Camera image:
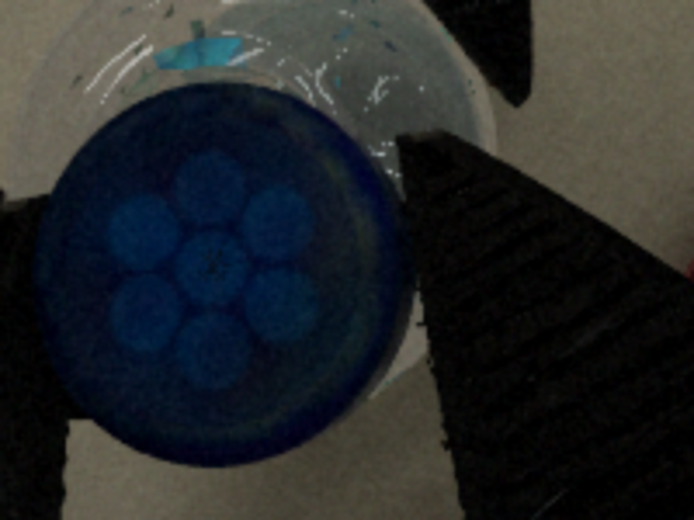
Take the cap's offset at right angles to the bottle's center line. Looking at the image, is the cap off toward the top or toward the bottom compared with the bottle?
It's off toward the bottom of the image.

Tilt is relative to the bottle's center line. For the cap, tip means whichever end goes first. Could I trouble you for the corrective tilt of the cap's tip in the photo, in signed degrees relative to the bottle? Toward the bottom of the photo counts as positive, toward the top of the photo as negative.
-6°

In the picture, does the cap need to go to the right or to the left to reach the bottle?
It needs to go to the left.

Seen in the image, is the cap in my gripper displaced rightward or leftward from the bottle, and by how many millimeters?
Rightward, 6.7 mm

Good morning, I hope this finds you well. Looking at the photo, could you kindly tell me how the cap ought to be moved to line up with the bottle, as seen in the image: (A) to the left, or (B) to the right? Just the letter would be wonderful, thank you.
A
